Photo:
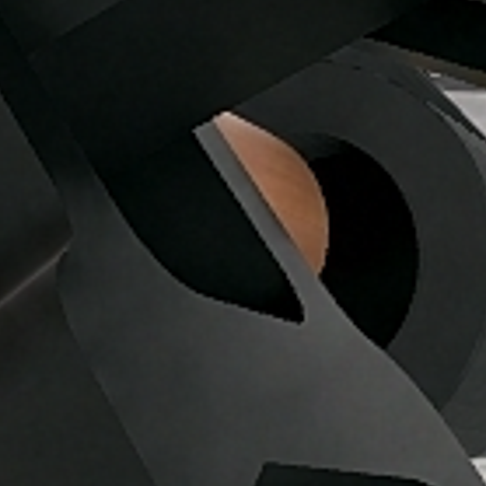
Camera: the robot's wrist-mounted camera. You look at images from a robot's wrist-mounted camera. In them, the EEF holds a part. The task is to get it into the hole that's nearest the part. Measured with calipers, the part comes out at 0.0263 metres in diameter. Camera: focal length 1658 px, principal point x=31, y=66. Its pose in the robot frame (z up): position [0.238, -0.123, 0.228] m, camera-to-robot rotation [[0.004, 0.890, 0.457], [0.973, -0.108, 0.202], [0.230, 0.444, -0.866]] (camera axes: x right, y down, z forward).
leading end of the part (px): x=229, y=237
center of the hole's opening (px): x=289, y=260
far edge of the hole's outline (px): x=178, y=220
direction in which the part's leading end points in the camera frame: [0.52, 0.24, 0.82]
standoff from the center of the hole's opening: 1 mm
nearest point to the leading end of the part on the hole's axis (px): x=287, y=260
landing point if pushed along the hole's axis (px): x=231, y=237
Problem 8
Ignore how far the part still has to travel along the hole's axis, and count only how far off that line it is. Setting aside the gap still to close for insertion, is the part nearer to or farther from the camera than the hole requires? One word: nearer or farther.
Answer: farther
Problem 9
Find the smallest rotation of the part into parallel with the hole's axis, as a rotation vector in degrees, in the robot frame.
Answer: [0, 0, 0]
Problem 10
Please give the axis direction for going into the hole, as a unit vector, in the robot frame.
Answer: [0.59, 0.64, -0.49]
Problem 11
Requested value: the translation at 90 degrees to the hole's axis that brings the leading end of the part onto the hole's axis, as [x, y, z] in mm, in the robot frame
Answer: [-0.1, 4.9, 6.3]
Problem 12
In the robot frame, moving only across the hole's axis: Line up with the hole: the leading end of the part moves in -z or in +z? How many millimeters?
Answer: +z, 6 mm
